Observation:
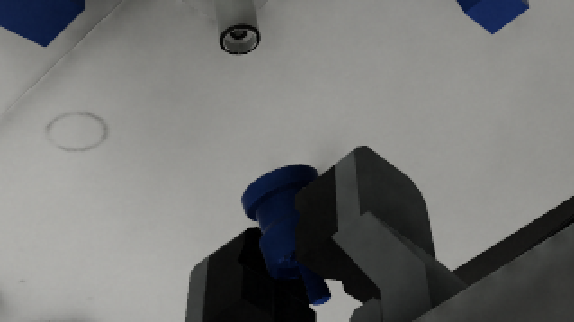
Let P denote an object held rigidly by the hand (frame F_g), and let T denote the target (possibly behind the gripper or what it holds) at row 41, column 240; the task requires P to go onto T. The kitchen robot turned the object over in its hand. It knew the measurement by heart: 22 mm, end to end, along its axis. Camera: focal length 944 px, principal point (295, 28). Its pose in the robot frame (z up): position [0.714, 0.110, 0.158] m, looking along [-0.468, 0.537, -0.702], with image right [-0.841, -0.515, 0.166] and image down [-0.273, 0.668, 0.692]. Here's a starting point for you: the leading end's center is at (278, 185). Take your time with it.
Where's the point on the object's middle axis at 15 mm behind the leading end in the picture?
(308, 260)

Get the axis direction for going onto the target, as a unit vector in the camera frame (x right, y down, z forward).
[-0.17, -0.69, 0.70]

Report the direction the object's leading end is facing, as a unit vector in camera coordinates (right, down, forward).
[-0.35, -0.77, 0.53]

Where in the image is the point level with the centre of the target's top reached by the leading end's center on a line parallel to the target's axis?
(254, 56)

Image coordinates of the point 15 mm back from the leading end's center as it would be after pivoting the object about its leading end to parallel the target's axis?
(292, 256)

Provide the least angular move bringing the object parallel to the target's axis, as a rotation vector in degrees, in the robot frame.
[3, 15, 0]

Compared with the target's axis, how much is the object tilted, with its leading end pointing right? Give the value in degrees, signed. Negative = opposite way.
-9.8

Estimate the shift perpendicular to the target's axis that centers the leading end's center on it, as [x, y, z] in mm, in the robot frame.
[4.9, -2.8, 0.0]

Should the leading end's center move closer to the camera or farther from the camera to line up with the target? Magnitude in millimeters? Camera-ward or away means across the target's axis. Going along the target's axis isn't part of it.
5.2 mm closer

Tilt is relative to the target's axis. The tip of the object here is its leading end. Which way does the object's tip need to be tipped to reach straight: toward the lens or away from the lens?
Away from the lens, by 11.5°.

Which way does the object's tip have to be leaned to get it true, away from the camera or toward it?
Away
